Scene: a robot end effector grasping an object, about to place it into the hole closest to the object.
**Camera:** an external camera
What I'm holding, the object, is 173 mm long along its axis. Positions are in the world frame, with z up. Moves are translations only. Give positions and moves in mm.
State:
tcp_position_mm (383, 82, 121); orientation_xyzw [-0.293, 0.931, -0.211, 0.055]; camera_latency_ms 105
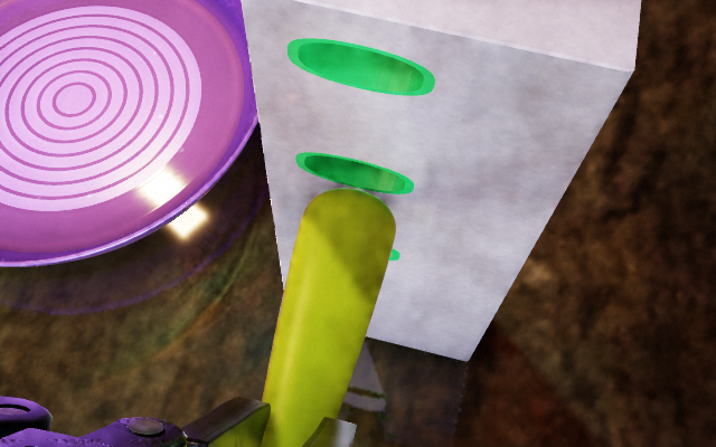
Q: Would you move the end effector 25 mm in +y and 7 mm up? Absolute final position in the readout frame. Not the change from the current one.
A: (383, 107, 128)
